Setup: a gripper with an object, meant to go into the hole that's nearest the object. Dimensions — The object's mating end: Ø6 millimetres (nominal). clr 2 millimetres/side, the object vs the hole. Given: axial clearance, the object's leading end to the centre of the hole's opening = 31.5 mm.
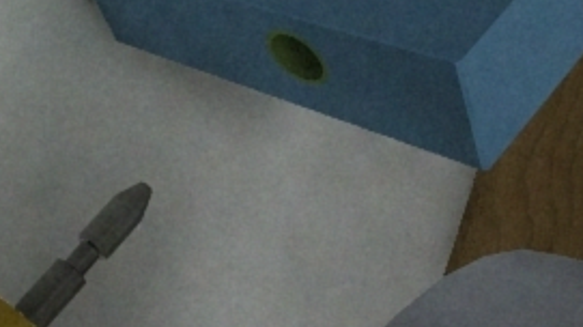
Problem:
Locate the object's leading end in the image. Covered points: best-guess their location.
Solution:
(147, 186)
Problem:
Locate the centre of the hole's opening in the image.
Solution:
(296, 57)
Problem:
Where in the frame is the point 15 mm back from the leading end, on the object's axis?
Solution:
(86, 254)
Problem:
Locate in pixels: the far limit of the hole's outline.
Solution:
(286, 68)
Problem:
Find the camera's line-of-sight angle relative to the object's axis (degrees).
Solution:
75 deg
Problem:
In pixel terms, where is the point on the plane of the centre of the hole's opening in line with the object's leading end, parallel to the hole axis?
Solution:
(268, 55)
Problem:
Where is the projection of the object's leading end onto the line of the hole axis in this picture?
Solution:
(172, 192)
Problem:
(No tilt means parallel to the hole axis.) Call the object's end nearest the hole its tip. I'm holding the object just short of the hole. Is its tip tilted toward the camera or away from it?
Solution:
Toward the camera.
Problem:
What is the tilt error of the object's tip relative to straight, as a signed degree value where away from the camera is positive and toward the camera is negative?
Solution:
-3°
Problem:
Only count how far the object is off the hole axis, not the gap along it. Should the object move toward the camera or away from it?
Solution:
toward
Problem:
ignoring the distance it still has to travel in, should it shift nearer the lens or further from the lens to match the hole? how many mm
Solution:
nearer the lens, 5.8 mm
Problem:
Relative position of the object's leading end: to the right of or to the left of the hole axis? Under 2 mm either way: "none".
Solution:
Left
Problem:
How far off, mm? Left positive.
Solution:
3.5 mm
